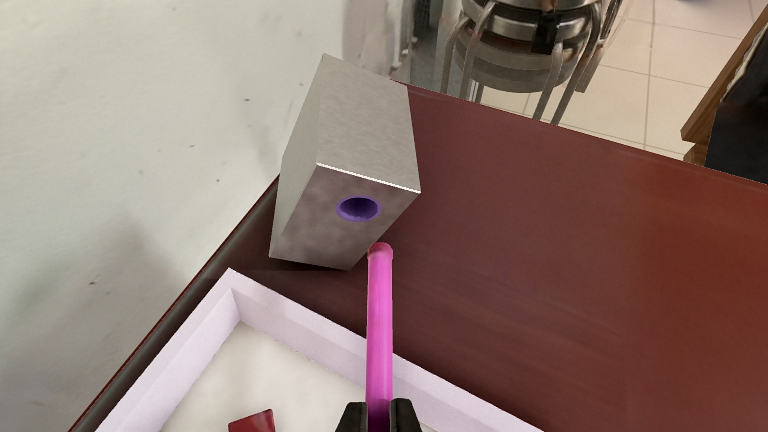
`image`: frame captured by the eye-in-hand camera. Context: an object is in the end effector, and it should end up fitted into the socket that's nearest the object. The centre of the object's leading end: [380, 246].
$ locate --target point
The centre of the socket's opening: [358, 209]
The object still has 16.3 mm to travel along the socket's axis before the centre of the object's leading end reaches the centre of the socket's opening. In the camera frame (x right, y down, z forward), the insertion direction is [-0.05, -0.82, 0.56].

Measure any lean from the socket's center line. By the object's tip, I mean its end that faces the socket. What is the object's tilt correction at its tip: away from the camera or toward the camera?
The tip needs 5° away from the camera.
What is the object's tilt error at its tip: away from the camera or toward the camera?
The tip is off by 5° toward the camera.
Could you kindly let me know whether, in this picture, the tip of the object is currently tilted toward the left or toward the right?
The tip is tilted toward the right.
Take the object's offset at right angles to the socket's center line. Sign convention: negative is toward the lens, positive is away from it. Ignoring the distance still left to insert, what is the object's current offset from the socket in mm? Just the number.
-2.5
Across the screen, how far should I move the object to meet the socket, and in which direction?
6.7 mm to the left
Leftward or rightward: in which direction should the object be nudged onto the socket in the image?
Leftward
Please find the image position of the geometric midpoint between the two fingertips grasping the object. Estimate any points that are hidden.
[378, 415]
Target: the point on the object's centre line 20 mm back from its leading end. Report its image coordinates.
[379, 309]
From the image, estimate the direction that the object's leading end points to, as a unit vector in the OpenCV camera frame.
[0.00, -0.87, 0.49]
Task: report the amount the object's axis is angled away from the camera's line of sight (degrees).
65 deg
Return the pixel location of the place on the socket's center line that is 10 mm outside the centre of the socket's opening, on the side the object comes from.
[358, 234]
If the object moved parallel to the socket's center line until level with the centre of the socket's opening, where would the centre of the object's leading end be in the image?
[378, 204]
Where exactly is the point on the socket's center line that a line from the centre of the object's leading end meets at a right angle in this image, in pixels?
[359, 250]
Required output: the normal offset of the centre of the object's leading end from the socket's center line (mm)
7.1 mm
